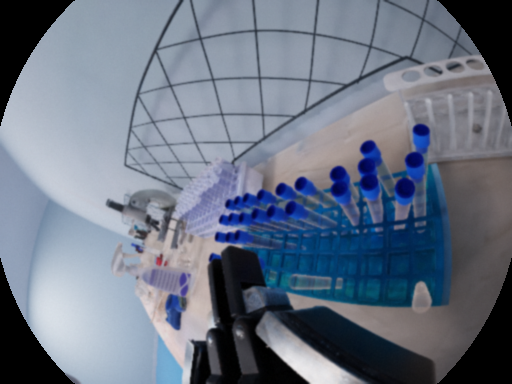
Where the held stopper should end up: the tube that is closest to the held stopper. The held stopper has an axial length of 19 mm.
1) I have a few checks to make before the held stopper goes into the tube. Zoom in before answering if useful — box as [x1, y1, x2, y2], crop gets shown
[230, 210, 330, 310]
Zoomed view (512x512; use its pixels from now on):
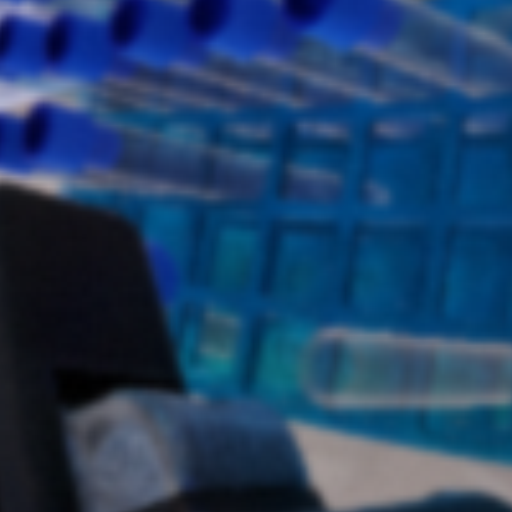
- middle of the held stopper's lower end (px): (151, 277)
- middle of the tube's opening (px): (327, 366)
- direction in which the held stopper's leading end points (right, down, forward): [0.67, 0.22, 0.71]
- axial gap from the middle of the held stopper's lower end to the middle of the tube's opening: 35 mm
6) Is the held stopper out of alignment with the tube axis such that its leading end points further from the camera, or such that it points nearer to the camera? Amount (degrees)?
Can't tell exactly from this view: somewhere between 16° nearer and 14° further. I'd look again from closer, or from another side.
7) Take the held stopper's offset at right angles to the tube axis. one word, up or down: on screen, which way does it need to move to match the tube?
down
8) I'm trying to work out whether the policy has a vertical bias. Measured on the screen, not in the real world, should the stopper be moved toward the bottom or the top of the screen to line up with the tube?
Bottom
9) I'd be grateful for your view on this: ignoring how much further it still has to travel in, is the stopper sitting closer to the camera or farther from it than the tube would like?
farther
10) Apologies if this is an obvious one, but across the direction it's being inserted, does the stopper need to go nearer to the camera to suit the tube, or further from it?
nearer
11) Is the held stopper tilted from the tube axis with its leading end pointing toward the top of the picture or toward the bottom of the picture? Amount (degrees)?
Can't tell exactly from this view: probably between 25° up and 6° down. I'd look again from closer, or from another side.
